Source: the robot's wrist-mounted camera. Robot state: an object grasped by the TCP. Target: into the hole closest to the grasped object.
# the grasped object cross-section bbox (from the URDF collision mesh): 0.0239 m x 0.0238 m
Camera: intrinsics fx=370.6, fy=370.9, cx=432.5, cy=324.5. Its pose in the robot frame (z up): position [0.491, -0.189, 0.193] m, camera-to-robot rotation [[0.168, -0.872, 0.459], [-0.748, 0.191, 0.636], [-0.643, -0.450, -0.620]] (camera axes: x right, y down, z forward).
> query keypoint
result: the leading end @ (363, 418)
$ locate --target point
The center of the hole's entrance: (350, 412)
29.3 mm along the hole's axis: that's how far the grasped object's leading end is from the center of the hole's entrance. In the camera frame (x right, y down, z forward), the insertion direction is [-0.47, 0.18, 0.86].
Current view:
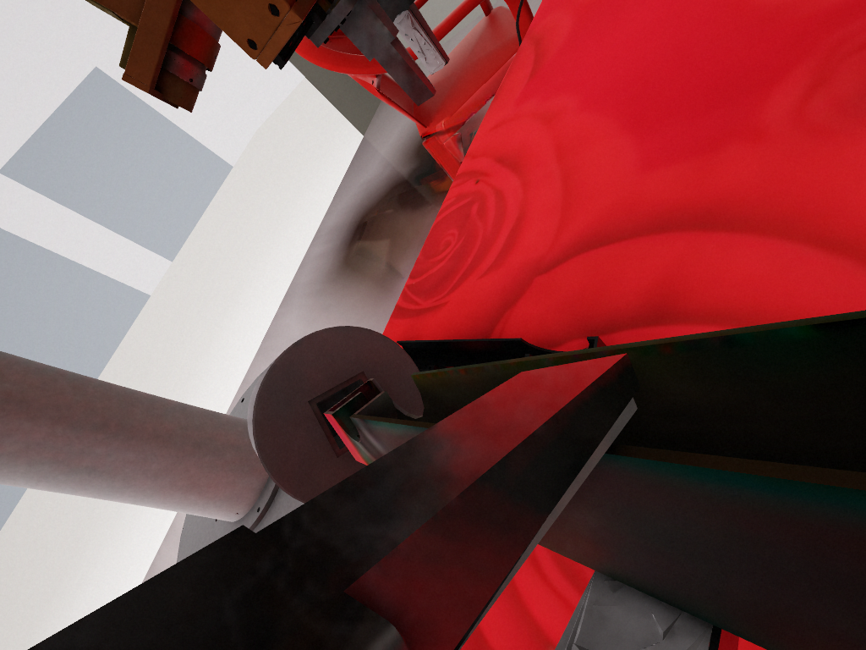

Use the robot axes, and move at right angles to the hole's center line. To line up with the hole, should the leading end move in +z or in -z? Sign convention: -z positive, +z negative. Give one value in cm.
0.23
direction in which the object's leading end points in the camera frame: [-0.49, 0.17, 0.86]

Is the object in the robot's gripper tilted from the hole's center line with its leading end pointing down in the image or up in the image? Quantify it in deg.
1° up

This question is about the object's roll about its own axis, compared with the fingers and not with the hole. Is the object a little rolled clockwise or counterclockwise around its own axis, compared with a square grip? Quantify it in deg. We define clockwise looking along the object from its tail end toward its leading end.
10° counterclockwise
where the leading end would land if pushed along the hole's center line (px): (344, 416)

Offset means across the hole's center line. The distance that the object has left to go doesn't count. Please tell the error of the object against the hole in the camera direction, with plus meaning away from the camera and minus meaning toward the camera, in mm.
-2.9 mm

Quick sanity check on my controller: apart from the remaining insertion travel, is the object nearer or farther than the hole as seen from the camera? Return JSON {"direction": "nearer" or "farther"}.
{"direction": "nearer"}
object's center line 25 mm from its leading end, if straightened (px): (384, 420)

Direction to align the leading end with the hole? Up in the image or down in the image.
up

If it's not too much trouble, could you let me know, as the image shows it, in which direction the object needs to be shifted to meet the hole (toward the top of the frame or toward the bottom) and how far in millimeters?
Toward the top of the frame, 1.9 mm

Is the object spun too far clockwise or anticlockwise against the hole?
anticlockwise

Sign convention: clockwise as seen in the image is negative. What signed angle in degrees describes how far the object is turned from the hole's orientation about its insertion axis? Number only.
7

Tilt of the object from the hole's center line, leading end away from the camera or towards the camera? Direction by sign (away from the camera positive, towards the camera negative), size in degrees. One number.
-1

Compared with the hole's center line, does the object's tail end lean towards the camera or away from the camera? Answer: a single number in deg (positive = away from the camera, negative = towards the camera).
1

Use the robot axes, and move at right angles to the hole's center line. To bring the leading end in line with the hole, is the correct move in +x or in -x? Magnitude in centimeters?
0.24 cm +x

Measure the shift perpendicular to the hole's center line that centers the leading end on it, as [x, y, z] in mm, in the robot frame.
[2.4, -1.2, -2.3]

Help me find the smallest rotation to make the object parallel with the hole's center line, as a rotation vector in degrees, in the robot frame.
[-1, 0, 0]

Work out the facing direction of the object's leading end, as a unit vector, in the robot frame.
[0.16, 0.94, -0.30]
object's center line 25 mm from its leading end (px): (385, 421)
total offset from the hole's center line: 0.35 cm
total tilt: 1°
